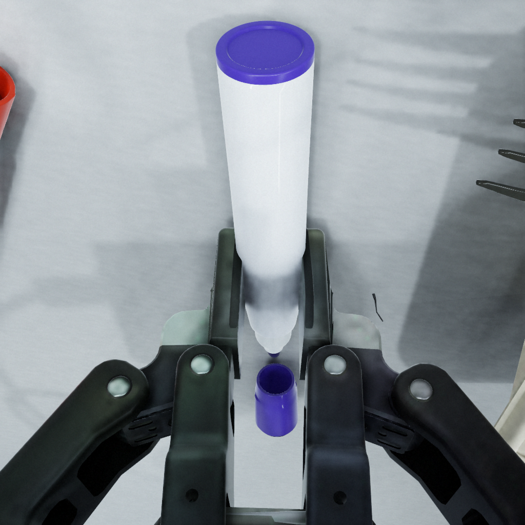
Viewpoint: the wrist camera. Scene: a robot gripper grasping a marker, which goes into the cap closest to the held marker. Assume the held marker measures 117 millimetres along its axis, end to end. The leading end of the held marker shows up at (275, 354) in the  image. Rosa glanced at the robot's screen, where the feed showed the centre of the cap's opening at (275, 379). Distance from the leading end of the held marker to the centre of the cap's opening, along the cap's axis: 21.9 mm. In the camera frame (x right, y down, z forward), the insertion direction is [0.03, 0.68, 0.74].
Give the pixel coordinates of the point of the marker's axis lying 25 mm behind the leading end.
(274, 315)

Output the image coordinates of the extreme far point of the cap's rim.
(275, 365)

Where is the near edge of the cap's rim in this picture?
(276, 394)

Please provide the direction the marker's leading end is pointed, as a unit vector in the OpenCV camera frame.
[0.03, 0.62, 0.79]

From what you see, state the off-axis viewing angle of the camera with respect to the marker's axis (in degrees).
29

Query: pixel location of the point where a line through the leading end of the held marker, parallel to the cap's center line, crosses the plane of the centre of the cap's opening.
(276, 386)

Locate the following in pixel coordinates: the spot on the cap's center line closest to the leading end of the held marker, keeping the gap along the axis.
(274, 346)

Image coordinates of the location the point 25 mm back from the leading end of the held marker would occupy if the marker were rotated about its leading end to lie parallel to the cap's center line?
(273, 310)

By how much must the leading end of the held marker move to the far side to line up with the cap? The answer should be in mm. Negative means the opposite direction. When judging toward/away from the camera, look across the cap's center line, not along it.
3.2

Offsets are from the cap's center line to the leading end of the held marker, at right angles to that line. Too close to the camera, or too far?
Too close.

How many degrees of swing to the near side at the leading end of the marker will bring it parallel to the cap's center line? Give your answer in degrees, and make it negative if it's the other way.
4

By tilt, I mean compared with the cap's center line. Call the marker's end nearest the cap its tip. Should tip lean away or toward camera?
toward
